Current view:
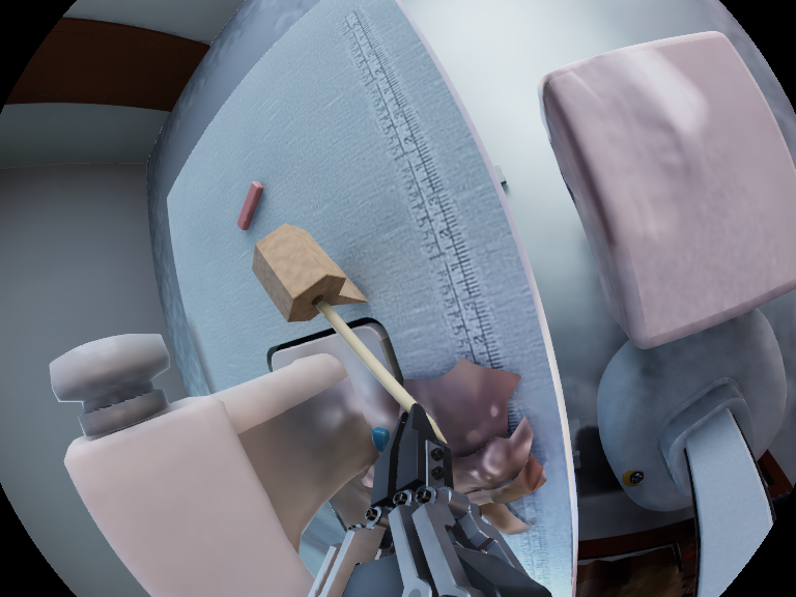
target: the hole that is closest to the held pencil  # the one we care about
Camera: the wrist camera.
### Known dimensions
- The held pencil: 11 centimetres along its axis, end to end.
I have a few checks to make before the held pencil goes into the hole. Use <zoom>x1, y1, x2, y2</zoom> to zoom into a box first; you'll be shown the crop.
<zoom>280, 270, 390, 380</zoom>
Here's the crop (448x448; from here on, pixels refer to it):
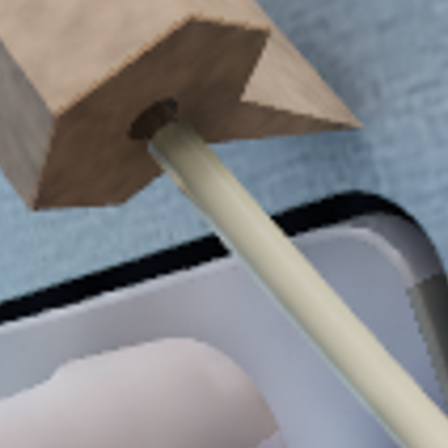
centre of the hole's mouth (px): [152, 120]
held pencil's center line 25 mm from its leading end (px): [271, 259]
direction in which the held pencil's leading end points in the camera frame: [-0.67, -0.70, 0.24]
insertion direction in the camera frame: [-0.65, -0.71, 0.25]
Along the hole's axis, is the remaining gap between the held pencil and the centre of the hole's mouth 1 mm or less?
yes
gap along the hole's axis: 0.5 mm
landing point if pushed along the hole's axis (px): [165, 133]
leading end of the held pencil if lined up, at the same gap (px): [154, 122]
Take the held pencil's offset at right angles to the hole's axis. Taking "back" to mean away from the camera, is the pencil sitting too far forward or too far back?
too far back
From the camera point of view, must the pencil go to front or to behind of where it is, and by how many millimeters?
To front, 6.8 mm
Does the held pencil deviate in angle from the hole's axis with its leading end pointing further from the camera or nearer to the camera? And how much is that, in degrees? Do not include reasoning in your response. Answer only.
1° nearer
